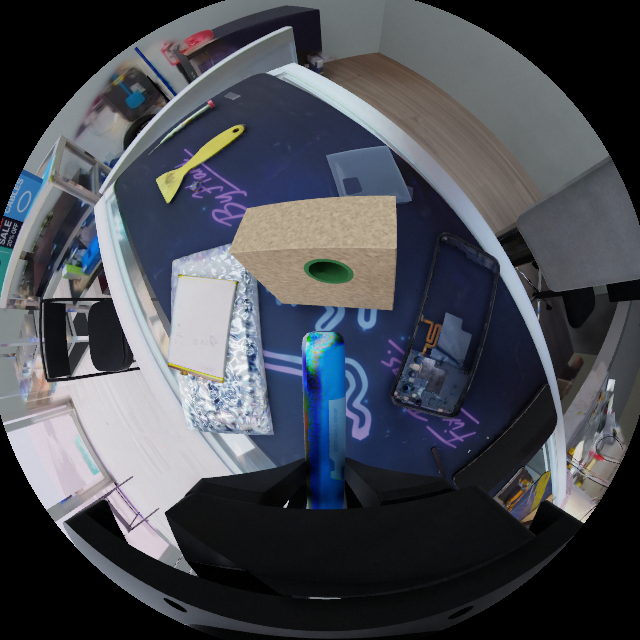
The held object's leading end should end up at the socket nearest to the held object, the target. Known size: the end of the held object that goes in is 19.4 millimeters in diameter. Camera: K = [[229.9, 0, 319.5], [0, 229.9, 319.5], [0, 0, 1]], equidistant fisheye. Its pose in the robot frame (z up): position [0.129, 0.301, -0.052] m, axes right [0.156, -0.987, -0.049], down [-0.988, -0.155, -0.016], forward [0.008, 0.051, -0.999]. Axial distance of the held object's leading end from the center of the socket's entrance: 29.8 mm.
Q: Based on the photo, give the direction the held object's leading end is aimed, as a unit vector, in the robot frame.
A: [0.98, 0.17, -0.08]
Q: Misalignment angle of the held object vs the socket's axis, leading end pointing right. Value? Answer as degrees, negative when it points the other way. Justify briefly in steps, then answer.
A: Leading end at x=323, y=331
50 mm back along its center line: x=324, y=436
If it were straight, that would be at x=304, y=441
The difference has a component of 19.9 px right
At about 2.22 px/mm, that's 19.9 / 2.22 = 9.0 mm
Its rear end leans asin(9.0 / 50) = 10° that way, so its leading end points left
Final answer: -10
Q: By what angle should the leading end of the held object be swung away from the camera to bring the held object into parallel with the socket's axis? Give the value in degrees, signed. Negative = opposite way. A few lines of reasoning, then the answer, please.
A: If it were straight, the held object would be seen about 76° from end-on
It's seen about 87° from end-on
Its rear end leans 87 - 76 = 11° away from the camera, so its leading end points toward the camera
Final answer: +11
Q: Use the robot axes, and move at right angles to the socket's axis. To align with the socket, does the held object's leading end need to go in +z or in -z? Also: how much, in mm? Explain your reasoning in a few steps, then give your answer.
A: Move right ≈ -2.1 mm, along [-0.01, -1.00, -0.04]
Move away from the camera ≈ 0.2 mm, along [-0.27, 0.04, -0.96]
z: -2.1 × -0.04 + 0.2 × -0.96 = -0.1 mm
Final answer: -z, 0.1 mm
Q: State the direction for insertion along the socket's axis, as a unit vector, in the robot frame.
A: [0.96, 0.00, -0.27]
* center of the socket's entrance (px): x=328, y=272
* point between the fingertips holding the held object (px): x=325, y=468
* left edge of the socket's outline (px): x=308, y=269
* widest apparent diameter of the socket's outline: 41 px
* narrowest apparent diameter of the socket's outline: 19 px
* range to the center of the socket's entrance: 11.5 cm
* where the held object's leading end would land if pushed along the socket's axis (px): x=332, y=272
